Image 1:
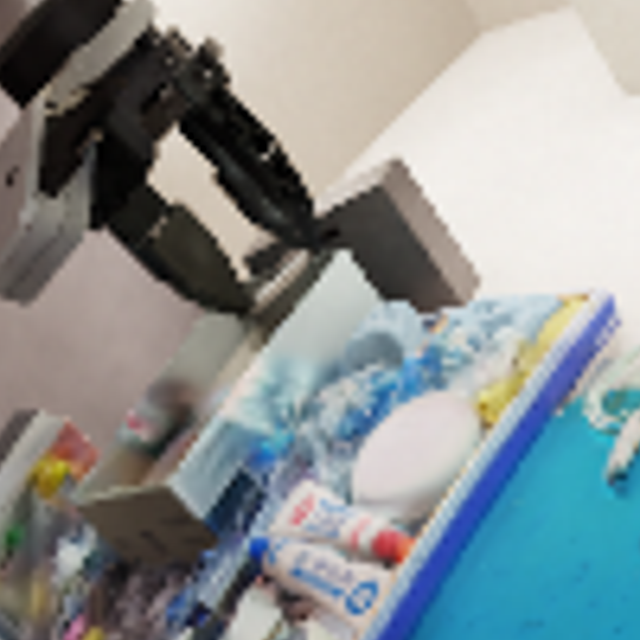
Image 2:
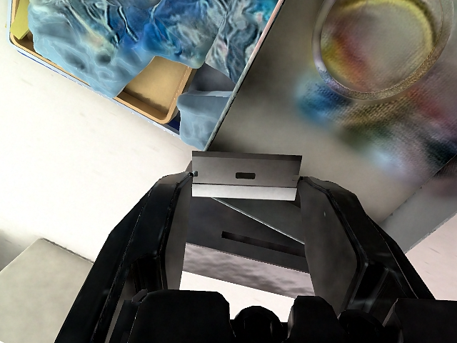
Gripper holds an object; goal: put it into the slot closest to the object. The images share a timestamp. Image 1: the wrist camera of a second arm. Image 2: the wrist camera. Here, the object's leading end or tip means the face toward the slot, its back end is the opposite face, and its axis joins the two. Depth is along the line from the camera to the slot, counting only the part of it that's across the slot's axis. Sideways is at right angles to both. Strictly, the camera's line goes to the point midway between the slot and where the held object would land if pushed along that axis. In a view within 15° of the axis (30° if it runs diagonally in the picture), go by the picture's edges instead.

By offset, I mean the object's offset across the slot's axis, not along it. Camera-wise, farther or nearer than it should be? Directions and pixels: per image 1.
Nearer
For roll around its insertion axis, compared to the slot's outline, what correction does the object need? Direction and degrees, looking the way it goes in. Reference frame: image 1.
Clockwise 8.4°
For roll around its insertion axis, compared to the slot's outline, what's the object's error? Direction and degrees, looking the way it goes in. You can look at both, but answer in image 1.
Counterclockwise 8.4°
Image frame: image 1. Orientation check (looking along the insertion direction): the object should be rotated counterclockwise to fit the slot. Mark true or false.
False
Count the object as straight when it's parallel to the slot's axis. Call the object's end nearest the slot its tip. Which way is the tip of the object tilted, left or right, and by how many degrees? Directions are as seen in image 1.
Left, 3.5 degrees
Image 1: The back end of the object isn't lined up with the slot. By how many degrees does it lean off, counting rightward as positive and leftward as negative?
+3.5°
